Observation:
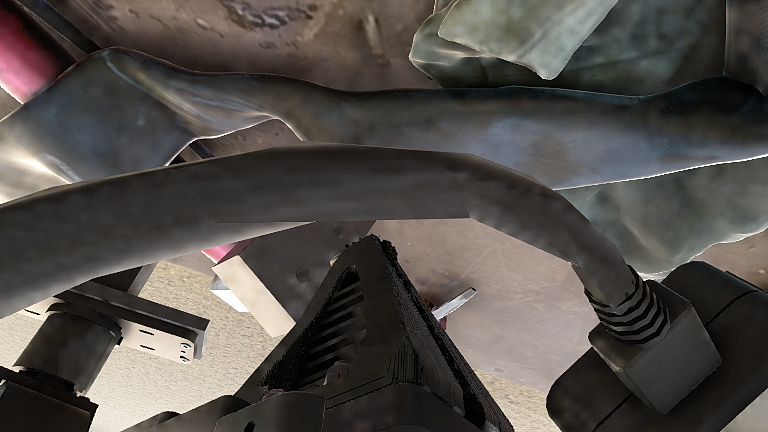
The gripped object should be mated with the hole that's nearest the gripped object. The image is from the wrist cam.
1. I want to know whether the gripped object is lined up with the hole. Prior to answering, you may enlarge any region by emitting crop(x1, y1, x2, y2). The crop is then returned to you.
crop(270, 220, 370, 320)
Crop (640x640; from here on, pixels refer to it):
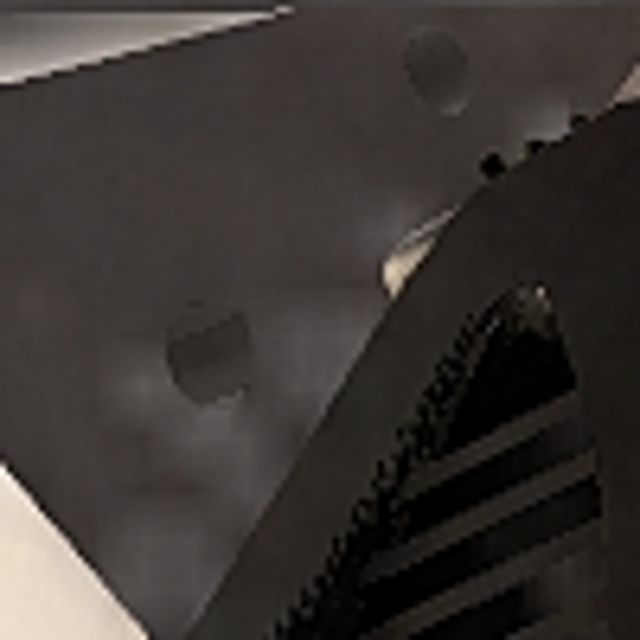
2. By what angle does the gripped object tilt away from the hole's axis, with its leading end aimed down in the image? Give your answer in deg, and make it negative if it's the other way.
-0.5
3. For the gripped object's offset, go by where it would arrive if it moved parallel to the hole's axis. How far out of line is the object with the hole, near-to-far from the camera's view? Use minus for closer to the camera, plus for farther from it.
-2.1 mm
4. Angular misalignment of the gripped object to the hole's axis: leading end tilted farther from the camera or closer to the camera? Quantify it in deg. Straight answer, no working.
farther, 1.5°
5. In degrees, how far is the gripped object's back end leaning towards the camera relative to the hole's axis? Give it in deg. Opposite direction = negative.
+1.5
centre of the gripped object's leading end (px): (405, 274)
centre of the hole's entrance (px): (212, 352)
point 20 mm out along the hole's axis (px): (422, 268)
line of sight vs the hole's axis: 42.7°
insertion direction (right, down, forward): [-0.74, 0.33, 0.58]
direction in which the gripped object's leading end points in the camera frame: [-0.73, 0.32, 0.60]
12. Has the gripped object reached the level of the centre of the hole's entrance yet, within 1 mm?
no
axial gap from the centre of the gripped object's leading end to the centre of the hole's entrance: 20.4 mm
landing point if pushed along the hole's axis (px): (190, 361)
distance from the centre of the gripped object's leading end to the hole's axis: 2.1 mm
